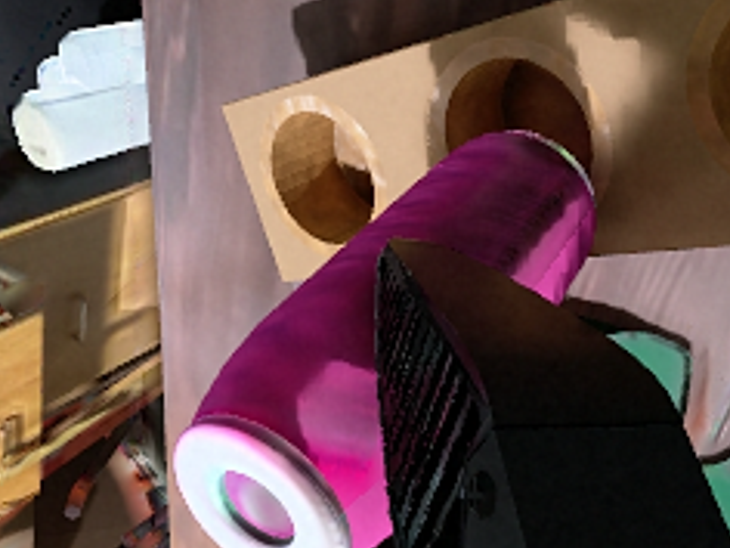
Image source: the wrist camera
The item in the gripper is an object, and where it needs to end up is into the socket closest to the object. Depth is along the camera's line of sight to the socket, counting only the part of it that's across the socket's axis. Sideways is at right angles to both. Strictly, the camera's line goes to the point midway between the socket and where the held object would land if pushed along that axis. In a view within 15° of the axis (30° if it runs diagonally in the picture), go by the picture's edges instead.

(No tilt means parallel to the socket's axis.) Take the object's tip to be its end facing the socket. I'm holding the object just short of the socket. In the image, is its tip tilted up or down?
Up
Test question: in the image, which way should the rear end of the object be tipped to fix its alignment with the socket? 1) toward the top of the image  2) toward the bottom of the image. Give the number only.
1
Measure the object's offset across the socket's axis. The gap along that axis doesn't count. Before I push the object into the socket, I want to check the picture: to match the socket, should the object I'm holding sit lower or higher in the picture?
higher
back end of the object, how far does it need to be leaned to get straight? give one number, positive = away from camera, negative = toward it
+2.5°
